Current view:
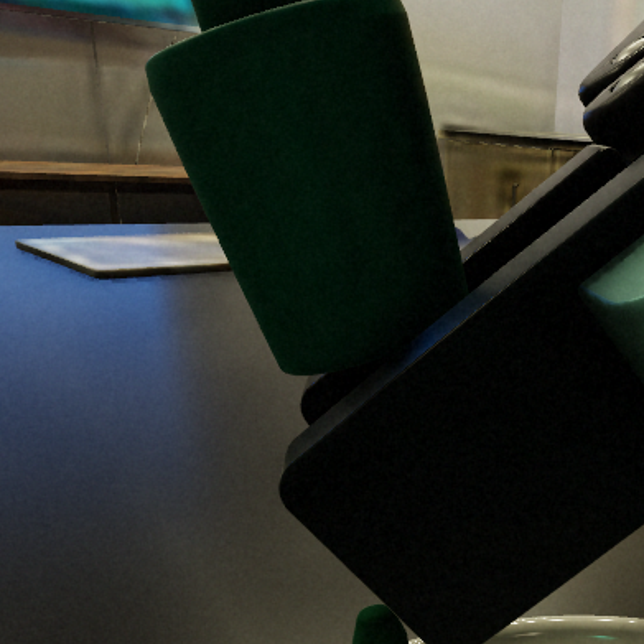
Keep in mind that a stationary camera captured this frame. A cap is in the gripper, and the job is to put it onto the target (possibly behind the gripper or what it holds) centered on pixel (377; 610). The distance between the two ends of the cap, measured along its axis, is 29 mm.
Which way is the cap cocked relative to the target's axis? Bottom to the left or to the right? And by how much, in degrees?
Right, 20°
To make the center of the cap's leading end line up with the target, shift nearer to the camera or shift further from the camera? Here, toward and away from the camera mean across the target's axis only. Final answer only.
Nearer
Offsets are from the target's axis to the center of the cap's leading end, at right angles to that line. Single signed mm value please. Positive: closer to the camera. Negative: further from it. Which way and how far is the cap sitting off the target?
-1.8
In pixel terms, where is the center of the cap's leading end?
[378, 337]
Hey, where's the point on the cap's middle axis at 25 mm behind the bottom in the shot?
[255, 2]
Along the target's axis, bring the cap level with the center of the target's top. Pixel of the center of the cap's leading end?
[380, 600]
